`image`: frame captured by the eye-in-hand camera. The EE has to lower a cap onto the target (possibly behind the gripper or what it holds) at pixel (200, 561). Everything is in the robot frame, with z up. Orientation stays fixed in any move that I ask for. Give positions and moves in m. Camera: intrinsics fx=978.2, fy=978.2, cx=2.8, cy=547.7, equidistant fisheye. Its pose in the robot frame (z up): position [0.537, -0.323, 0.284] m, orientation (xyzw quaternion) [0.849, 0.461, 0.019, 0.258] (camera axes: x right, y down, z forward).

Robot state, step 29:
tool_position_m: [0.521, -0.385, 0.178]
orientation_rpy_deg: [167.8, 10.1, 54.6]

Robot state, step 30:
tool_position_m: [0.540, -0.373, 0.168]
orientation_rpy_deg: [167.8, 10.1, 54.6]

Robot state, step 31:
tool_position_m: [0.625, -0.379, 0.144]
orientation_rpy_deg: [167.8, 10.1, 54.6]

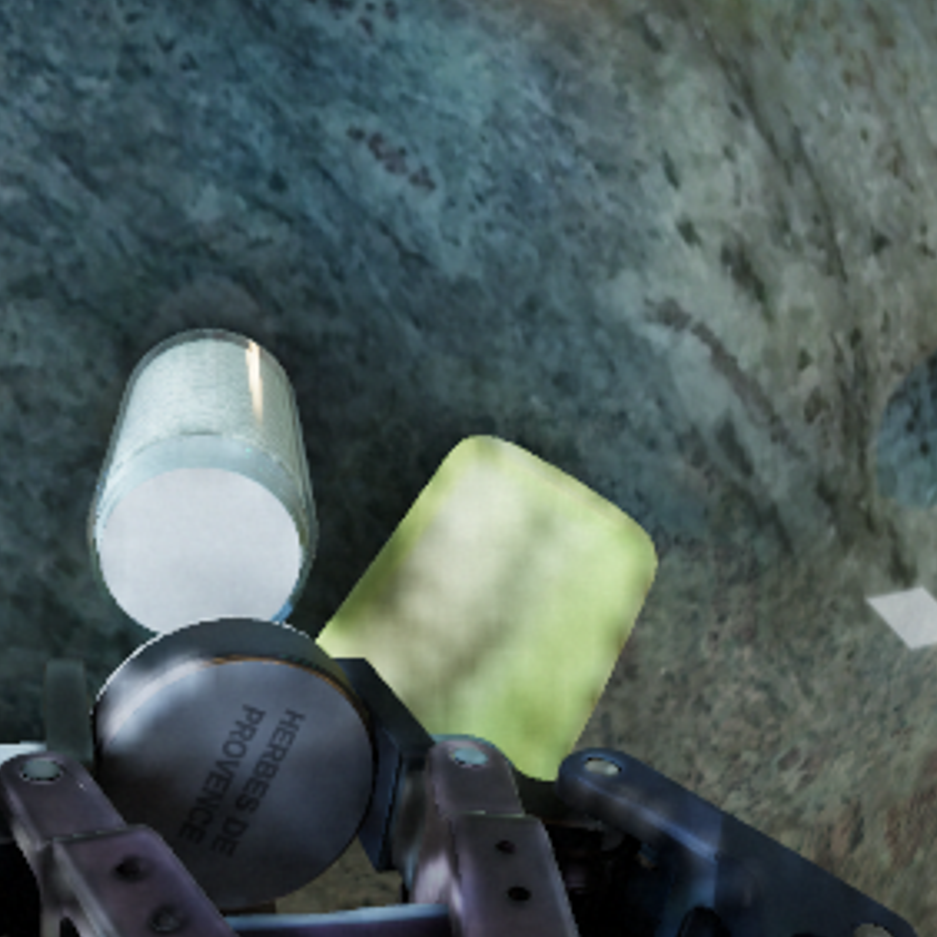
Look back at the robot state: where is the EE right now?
[0.625, -0.379, 0.144]
